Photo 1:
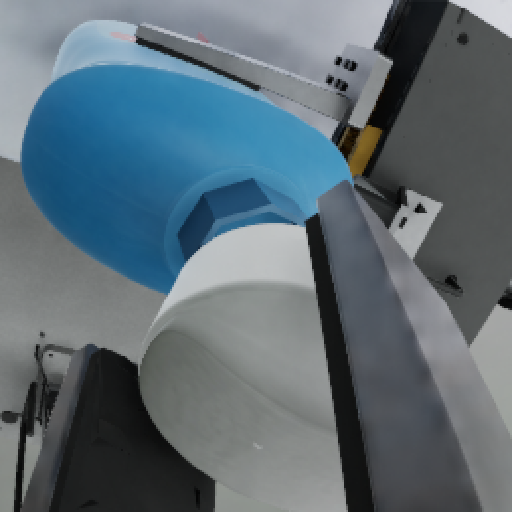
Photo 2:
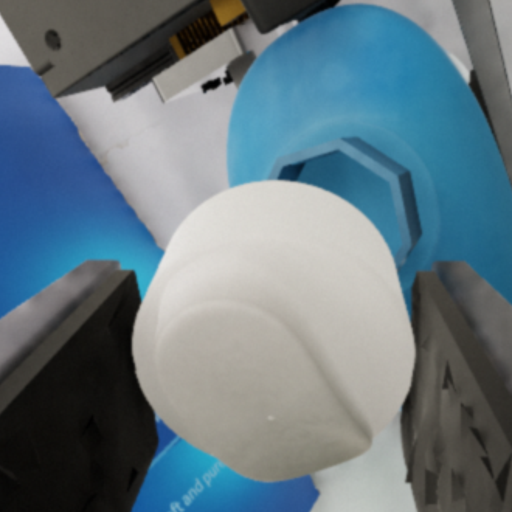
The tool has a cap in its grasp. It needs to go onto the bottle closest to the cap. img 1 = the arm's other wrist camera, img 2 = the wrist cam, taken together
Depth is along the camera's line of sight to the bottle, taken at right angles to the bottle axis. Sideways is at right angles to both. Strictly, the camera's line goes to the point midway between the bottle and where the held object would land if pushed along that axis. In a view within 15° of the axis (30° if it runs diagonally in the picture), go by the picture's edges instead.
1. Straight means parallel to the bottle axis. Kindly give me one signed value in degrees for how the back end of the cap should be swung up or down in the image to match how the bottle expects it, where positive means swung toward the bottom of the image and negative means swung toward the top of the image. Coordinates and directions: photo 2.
-15°
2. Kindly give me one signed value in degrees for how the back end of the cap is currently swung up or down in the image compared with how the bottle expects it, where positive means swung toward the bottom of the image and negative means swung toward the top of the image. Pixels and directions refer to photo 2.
+15°
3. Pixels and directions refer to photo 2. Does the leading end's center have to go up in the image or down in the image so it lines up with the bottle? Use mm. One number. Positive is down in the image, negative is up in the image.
-5.8
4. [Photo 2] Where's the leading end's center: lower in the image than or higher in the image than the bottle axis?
Lower
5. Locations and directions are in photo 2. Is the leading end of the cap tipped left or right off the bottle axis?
Left
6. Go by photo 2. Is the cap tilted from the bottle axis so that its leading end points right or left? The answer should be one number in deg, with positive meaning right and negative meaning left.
-15
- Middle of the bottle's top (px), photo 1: [257, 268]
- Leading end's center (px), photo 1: [276, 320]
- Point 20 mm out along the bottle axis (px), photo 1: [291, 333]
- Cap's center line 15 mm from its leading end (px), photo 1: [266, 390]
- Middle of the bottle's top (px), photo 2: [328, 231]
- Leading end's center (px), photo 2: [279, 301]
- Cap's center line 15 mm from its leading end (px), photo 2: [274, 366]
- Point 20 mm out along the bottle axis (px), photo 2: [289, 253]
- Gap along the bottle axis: 22.3 mm
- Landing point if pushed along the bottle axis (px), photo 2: [323, 268]
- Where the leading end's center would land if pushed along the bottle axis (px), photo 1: [239, 248]
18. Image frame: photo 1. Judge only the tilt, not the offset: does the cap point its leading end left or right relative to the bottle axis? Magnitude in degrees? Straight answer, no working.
19° right
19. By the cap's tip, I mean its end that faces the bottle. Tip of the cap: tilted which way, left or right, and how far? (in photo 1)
19° to the right
